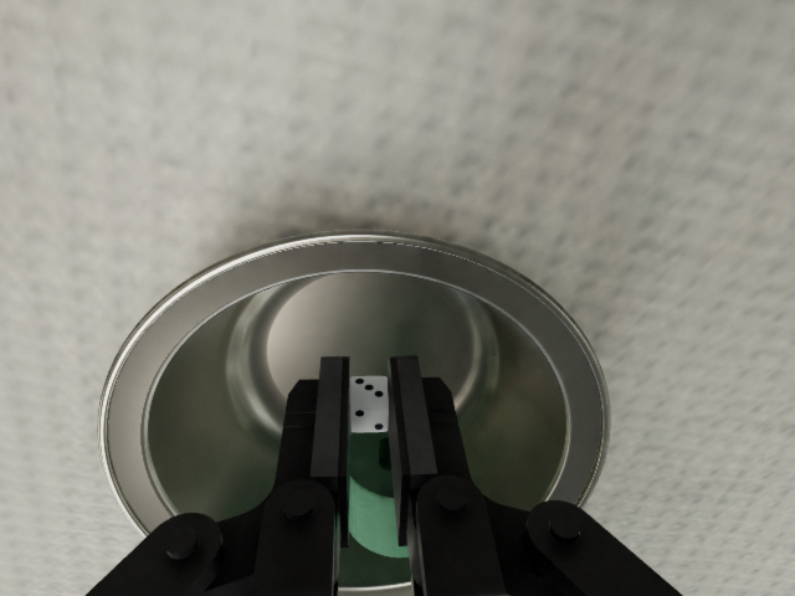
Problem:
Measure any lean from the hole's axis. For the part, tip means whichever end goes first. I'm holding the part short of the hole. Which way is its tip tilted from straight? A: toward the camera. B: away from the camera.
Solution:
B
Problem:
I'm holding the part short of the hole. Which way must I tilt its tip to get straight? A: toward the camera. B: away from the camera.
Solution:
A
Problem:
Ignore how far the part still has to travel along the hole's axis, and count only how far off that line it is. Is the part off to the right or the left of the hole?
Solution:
It's off to the left.
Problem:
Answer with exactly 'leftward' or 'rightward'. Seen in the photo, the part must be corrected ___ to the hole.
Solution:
rightward
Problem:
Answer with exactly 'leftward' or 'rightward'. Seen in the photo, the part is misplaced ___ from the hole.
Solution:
leftward
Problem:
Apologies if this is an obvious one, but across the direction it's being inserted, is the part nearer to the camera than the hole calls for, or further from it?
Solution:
nearer
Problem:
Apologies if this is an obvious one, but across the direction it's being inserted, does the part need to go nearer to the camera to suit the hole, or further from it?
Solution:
further
